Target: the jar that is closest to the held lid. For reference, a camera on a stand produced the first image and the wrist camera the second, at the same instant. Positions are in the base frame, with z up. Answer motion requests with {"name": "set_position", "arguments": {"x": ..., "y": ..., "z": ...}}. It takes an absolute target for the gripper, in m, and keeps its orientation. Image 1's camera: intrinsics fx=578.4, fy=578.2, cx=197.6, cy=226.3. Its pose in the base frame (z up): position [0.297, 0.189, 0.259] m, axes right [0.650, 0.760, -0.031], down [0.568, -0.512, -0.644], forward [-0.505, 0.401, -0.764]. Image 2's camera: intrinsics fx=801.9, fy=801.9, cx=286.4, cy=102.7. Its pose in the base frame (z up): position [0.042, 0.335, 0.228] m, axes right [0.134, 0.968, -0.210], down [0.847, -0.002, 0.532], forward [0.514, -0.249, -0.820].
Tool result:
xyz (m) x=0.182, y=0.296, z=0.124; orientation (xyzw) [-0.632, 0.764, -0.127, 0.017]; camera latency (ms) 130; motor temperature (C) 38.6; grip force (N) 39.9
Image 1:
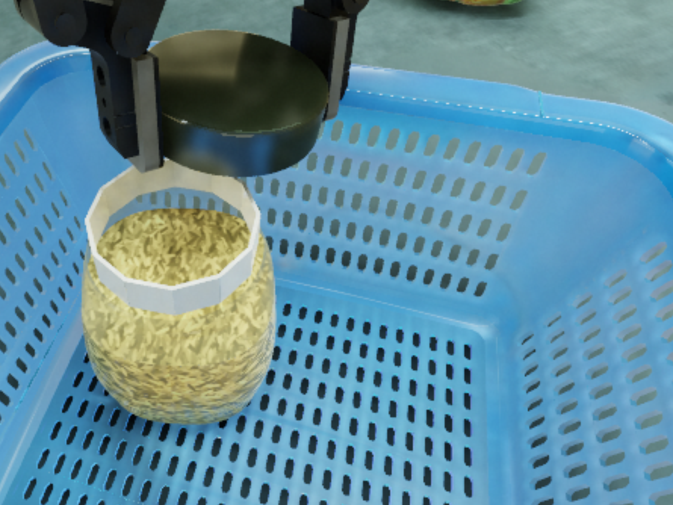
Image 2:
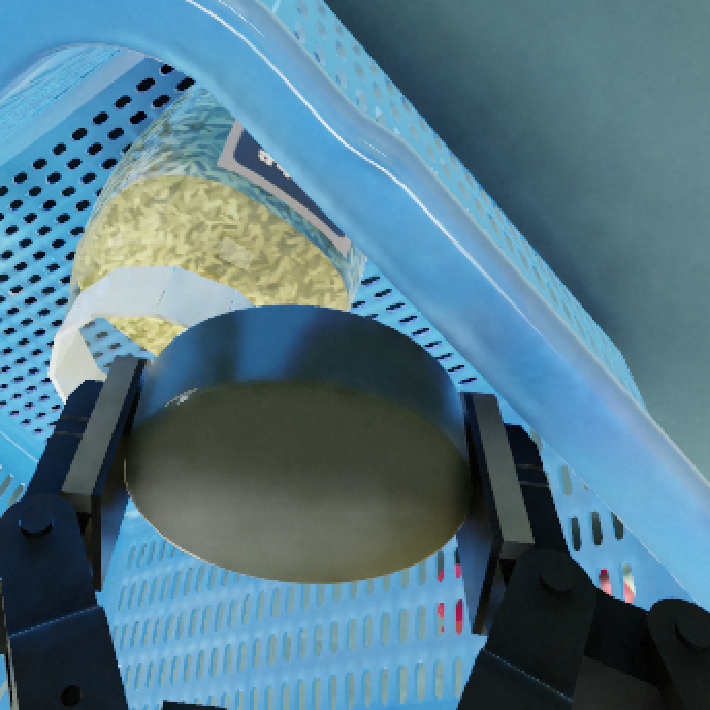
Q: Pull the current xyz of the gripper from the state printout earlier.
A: x=0.182, y=0.296, z=0.124
